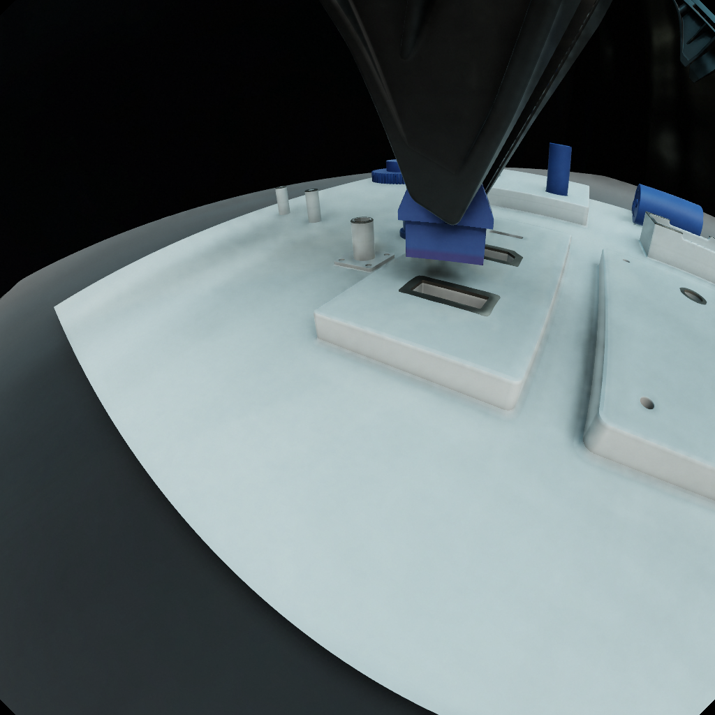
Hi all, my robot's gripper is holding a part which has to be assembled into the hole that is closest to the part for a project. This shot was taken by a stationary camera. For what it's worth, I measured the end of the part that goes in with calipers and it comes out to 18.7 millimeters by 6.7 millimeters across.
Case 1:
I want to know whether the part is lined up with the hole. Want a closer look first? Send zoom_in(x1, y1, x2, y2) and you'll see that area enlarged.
zoom_in(360, 170, 530, 340)
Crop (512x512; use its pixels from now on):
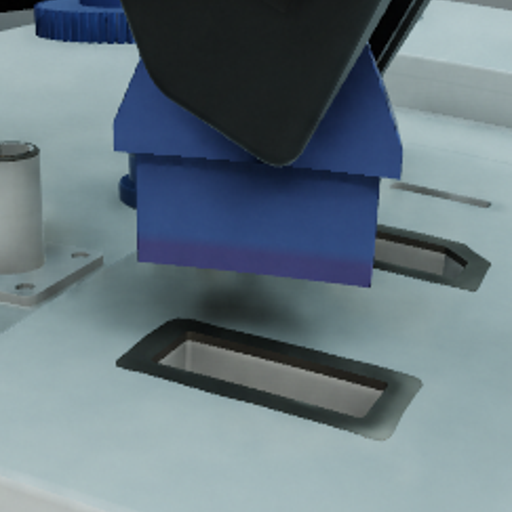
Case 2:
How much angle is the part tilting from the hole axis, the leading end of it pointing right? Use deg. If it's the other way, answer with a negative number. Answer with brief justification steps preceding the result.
Leading end at [256, 259]
10 mm back along its center line: [262, 142]
If it were straight, that would be at [260, 141]
The difference has a component of 1.7 px right
At about 12.9 px/mm, that's 1.7 / 12.9 = 0.1 mm
Its rear end leans asin(0.1 / 10) = 1° that way, so its leading end points left
Answer: -1
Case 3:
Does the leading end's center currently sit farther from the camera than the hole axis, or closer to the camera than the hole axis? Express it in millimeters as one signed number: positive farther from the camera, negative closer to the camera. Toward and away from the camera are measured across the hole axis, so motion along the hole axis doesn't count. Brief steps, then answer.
Leading end at [256, 259], hole at [269, 370]
Gap along the axis ≈ 9.5 mm
Pushed straight in, it lands at [251, 363]
Its miss has a component of 5.9 px farther from the camera
Scale that way ≈ 5.17 px/mm
Offset = 5.9 / 5.17 = 1.1 mm
Answer: 1.1
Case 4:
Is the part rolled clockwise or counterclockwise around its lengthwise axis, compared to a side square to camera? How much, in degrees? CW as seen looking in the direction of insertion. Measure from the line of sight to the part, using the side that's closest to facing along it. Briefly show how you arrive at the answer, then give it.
Across its leading end, its midline runs from [143, 249] to [370, 272]
Square to the camera, that would run from [143, 251] to [370, 270]
So it's rolled about 3° clockwise
Answer: 3 degrees clockwise
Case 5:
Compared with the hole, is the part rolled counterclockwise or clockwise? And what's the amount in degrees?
19 degrees counterclockwise
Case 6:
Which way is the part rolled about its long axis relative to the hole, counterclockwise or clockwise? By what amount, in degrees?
19 degrees counterclockwise
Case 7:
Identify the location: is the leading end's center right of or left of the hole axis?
Left
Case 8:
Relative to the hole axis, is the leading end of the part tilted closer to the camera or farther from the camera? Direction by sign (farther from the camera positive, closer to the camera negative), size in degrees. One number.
1
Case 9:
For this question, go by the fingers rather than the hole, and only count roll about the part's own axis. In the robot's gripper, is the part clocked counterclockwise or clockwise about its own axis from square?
Counterclockwise
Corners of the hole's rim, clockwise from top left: [147, 360], [186, 330], [390, 382], [363, 419]
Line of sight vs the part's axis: 69 degrees
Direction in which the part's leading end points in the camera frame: [0.06, 0.78, 0.62]
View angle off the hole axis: 64 degrees
